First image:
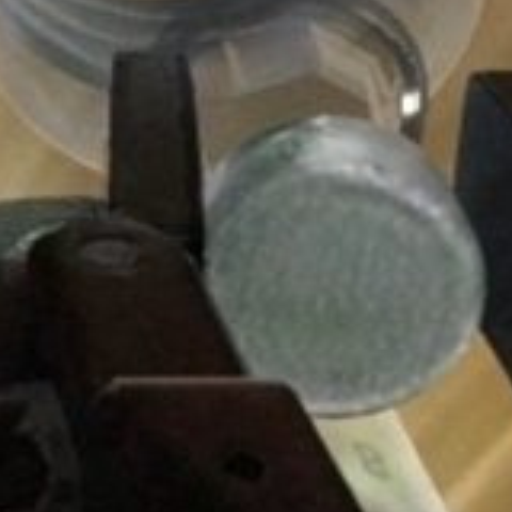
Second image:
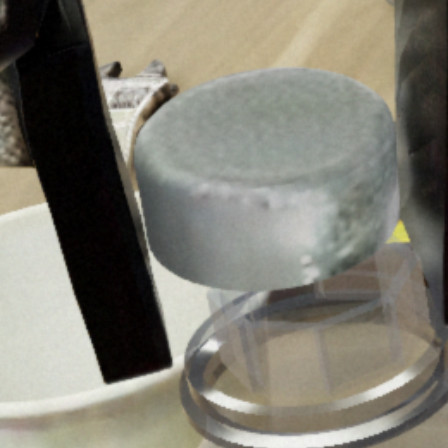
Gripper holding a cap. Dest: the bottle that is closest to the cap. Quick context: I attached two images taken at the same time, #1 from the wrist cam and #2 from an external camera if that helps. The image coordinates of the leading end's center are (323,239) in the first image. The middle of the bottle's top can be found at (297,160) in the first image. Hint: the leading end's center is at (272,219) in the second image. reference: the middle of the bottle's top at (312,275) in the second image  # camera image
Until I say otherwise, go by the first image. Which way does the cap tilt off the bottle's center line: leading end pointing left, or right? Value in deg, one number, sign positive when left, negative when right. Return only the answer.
-1

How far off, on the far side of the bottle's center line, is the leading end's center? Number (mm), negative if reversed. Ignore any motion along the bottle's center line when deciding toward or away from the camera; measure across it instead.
7

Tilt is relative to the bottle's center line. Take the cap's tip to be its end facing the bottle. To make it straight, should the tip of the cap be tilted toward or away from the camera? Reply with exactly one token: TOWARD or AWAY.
TOWARD

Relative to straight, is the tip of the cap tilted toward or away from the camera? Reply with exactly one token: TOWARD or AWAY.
AWAY
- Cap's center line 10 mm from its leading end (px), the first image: (342,302)
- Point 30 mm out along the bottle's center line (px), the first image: (369,378)
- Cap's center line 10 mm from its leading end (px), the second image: (259,132)
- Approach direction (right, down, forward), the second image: [0.21, 0.81, 0.54]
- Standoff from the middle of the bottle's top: 4 mm
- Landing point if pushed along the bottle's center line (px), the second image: (279,253)
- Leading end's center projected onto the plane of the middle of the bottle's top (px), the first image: (315,214)
